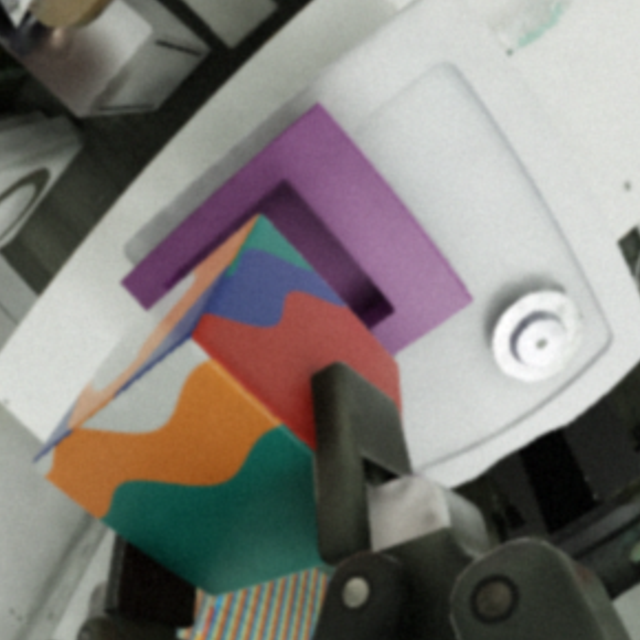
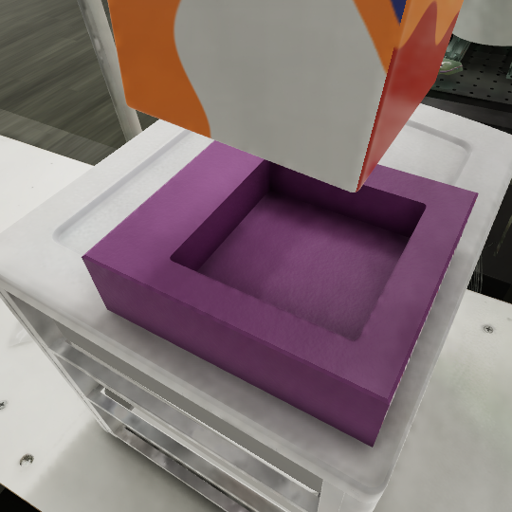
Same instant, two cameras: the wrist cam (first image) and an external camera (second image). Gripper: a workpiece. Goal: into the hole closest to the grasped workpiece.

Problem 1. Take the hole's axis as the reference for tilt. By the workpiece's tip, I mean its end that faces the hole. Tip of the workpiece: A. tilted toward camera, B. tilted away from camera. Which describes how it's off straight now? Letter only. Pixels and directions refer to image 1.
A
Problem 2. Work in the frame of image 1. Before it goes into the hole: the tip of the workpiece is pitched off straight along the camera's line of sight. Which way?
Toward the lens
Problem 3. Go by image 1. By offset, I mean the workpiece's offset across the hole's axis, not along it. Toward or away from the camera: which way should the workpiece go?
Away from the camera
